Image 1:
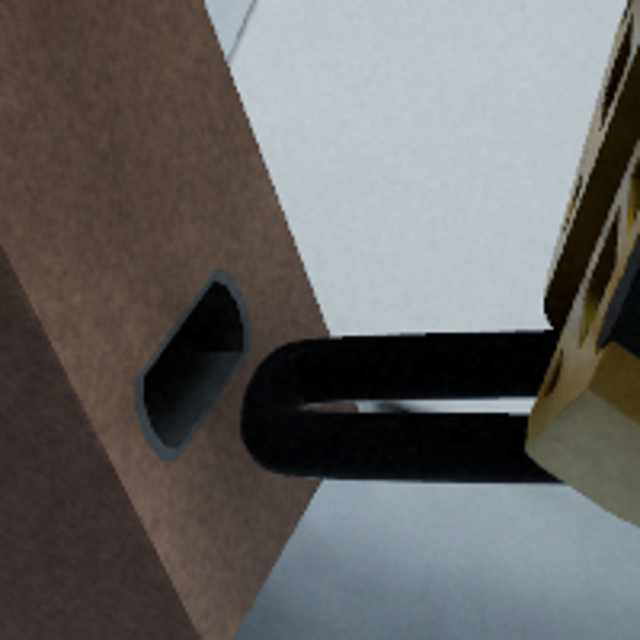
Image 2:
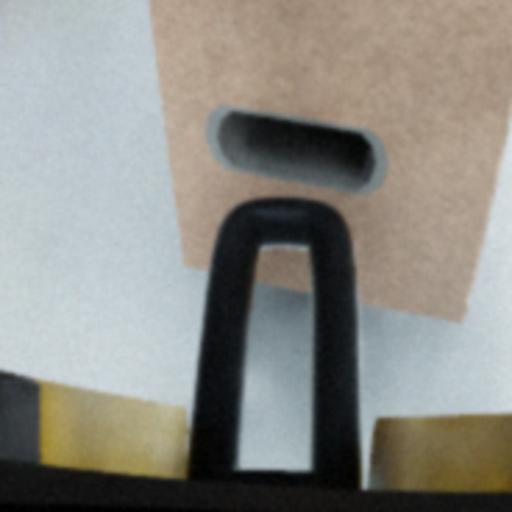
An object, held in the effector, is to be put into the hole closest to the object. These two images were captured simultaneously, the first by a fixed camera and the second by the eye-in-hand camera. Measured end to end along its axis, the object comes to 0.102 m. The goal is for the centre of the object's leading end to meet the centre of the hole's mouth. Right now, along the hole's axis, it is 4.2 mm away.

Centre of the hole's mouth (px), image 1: (196, 363)
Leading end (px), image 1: (244, 407)
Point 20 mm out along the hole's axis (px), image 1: (350, 363)
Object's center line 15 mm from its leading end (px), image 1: (372, 406)
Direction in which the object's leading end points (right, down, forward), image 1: [-0.96, 0.01, 0.29]
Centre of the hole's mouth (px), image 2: (295, 150)
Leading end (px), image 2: (285, 203)
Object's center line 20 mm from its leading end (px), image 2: (280, 331)
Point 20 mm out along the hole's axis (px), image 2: (252, 256)
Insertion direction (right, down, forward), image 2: [0.27, -0.65, 0.71]
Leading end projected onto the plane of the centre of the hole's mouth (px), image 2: (293, 183)
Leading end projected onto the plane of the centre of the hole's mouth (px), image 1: (214, 407)
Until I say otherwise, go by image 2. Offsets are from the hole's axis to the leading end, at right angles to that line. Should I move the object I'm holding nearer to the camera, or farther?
I should move it nearer.
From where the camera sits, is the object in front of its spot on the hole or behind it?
behind
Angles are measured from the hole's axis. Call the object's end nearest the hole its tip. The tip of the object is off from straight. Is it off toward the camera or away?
toward
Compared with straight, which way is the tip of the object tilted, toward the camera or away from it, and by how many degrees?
Toward the camera, 6°
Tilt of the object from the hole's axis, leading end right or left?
Left
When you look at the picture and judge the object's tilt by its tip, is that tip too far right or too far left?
The tip is too far left.
